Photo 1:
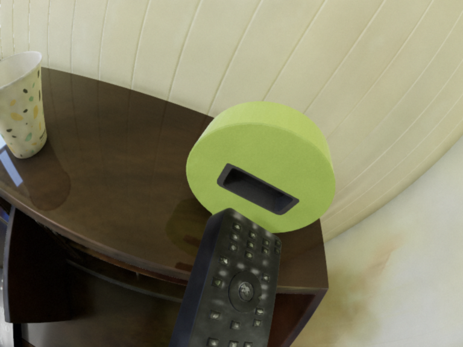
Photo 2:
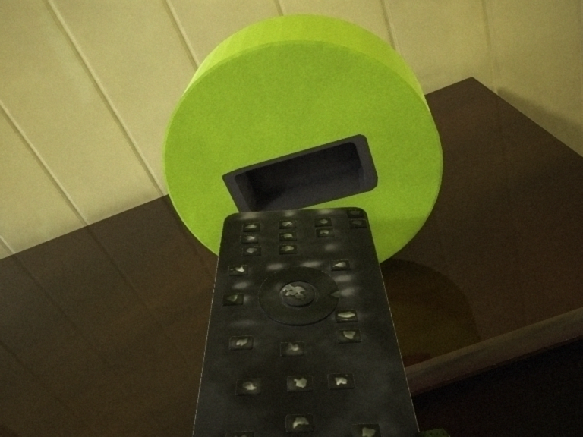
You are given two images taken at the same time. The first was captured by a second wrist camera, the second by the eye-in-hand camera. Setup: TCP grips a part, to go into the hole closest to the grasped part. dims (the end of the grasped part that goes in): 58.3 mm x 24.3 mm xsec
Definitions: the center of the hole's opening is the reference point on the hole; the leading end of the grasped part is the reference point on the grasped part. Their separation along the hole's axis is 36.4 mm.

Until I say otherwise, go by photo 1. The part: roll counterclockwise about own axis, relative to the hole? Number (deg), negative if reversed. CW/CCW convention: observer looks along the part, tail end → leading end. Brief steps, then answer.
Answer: Across its leading end, its midline runs from (219, 210) to (270, 241)
Matched to the hole, that would run from (214, 214) to (276, 238)
So it's rolled about 17° clockwise
Answer: -17

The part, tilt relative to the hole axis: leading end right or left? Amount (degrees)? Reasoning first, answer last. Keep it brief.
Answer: Leading end at (247, 227)
50 mm back along its center line: (233, 292)
If it were straight, that would be at (229, 290)
The difference has a component of 4.5 px right
At about 1.57 px/mm, that's 4.5 / 1.57 = 2.9 mm
Its tail end leans asin(2.9 / 50) = 3° that way, so its leading end points left
Answer: Left, 3 deg

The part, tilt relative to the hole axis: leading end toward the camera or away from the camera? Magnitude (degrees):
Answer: Toward, 3 deg

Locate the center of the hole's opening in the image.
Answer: (257, 192)

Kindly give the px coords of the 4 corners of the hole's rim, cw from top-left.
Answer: (232, 166), (294, 199), (277, 213), (221, 185)

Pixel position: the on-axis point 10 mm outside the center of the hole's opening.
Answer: (255, 200)

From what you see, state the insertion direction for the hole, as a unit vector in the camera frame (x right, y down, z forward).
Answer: [0.26, -0.66, 0.71]

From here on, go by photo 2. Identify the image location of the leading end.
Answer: (296, 229)

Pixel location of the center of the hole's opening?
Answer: (300, 181)

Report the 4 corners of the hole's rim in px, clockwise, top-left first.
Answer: (232, 174), (354, 140), (368, 187), (252, 216)

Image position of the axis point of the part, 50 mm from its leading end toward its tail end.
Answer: (300, 318)

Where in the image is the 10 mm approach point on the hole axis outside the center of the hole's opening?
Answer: (299, 192)

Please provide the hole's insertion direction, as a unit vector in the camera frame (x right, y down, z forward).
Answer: [0.06, -0.59, 0.80]

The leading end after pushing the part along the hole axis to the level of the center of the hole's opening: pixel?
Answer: (299, 183)

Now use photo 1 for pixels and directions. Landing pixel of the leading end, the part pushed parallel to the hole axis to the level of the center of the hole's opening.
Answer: (255, 192)
